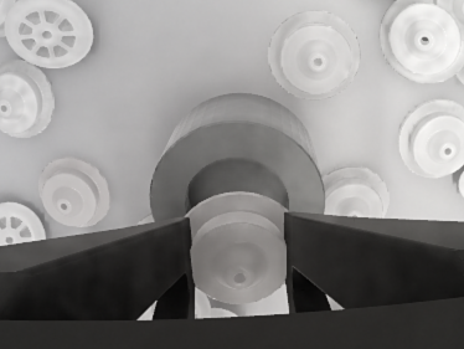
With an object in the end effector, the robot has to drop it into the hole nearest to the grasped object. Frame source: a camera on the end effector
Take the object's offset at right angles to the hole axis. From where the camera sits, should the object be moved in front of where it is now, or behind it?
behind
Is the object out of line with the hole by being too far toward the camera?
Yes
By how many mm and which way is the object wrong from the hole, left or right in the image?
1 mm right
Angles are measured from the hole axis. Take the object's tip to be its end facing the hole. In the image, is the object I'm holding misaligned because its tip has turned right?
No
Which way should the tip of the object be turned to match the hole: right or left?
Right
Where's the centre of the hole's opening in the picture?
(236, 206)
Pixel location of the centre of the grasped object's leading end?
(238, 247)
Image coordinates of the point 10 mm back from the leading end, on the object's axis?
(239, 273)
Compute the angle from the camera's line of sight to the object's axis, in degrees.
32.9
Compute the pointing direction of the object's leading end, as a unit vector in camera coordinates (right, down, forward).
[-0.03, -0.48, 0.88]
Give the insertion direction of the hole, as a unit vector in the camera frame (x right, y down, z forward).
[0.03, -0.48, 0.87]
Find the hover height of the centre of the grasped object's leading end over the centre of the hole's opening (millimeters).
30
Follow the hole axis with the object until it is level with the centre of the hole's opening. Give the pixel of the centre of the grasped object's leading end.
(243, 186)
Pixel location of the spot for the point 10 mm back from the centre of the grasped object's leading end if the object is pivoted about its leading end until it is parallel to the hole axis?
(236, 274)
